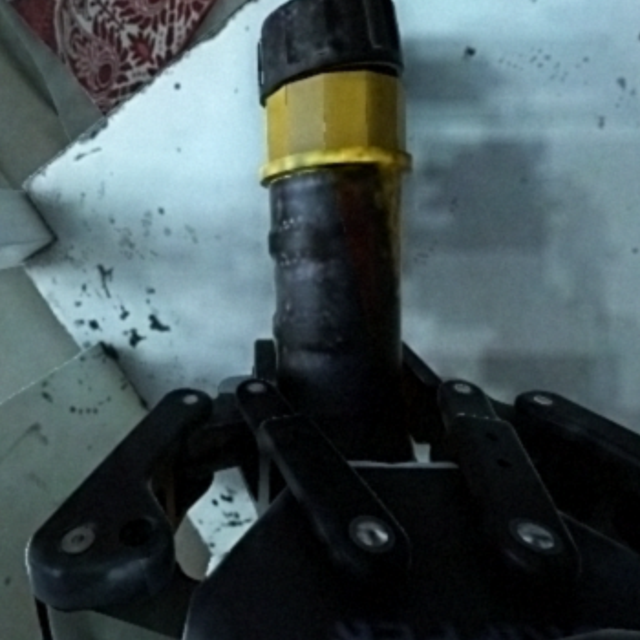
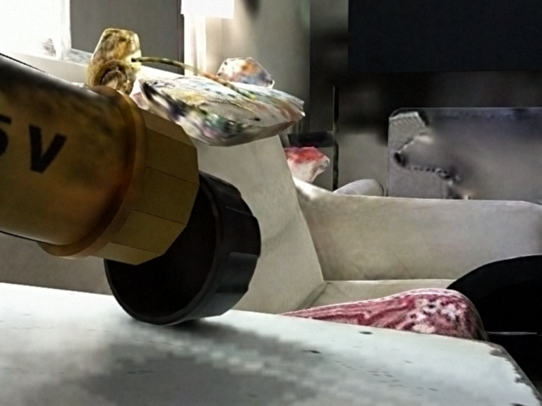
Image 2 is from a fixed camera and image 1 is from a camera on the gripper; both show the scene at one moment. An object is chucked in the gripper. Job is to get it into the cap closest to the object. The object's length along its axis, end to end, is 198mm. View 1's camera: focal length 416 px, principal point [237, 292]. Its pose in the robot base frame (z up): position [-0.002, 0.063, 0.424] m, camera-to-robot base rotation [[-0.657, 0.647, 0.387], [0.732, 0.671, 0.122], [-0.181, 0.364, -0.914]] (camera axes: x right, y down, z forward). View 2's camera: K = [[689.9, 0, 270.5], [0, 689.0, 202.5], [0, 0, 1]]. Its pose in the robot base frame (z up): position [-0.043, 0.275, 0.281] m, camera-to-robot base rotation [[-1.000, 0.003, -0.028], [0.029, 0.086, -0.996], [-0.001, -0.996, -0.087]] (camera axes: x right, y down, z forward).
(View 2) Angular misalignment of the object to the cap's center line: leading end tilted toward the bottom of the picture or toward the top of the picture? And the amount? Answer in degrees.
Down, 5 degrees
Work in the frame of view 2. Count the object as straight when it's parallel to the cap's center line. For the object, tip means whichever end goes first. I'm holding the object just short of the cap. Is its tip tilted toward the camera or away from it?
Toward the camera.
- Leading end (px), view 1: [332, 102]
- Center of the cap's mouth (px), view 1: [329, 91]
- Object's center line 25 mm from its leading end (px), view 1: [333, 177]
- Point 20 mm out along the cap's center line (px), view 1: [335, 147]
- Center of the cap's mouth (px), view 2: [157, 242]
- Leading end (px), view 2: [147, 191]
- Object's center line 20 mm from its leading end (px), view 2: [94, 174]
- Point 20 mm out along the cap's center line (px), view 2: [110, 235]
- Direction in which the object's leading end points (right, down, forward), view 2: [0.63, 0.23, 0.75]
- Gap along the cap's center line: 8 mm
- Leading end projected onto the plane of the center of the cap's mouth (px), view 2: [164, 195]
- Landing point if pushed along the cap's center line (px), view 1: [329, 78]
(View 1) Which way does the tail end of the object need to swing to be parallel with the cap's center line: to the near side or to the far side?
Far side
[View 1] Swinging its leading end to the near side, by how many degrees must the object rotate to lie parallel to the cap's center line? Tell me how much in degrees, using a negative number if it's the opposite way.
5
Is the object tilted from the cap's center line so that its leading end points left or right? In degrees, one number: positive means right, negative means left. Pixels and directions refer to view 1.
5
